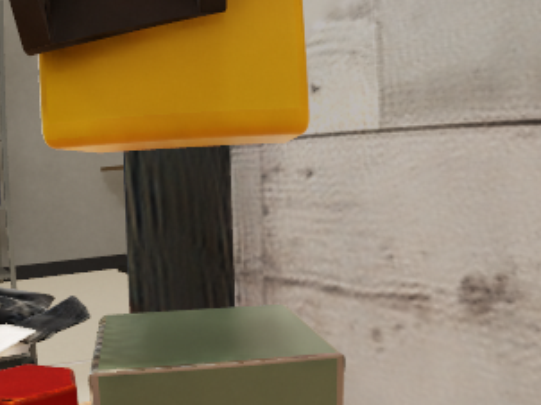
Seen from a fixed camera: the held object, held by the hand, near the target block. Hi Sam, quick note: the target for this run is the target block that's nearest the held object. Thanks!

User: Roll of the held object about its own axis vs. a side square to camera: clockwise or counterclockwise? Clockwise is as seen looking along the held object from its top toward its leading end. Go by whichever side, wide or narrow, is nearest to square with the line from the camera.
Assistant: clockwise
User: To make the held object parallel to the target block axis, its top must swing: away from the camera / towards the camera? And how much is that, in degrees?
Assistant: 0°
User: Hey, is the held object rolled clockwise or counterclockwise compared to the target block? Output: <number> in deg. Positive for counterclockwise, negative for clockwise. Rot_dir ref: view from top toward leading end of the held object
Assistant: -10
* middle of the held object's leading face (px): [184, 144]
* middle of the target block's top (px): [205, 331]
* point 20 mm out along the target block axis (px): [198, 179]
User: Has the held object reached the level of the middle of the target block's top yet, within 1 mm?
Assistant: no
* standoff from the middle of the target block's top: 25 mm
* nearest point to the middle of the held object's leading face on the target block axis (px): [197, 143]
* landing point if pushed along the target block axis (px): [192, 332]
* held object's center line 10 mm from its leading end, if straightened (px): [181, 67]
